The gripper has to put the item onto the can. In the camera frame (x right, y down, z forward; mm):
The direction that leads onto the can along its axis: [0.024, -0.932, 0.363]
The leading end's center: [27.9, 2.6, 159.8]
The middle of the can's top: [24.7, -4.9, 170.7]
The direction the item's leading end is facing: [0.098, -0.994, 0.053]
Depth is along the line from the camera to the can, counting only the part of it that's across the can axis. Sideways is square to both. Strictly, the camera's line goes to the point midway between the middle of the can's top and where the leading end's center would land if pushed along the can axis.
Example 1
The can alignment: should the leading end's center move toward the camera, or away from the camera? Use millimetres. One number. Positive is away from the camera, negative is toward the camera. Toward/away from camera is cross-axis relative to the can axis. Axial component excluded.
6.8
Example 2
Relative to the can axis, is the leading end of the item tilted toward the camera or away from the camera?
Toward
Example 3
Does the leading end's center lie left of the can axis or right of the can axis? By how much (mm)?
4.6 mm right
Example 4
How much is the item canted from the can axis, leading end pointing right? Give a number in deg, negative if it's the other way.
7.1
